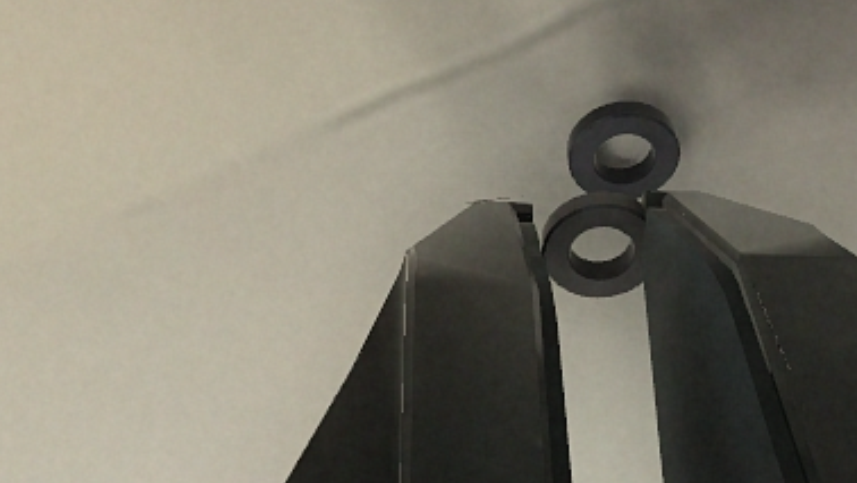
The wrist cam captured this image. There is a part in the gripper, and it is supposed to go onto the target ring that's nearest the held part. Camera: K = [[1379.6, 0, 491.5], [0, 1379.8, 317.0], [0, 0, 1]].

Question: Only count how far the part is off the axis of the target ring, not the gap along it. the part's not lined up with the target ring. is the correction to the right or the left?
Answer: to the right

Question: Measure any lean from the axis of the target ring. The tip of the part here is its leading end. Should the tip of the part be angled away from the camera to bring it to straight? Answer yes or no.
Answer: no
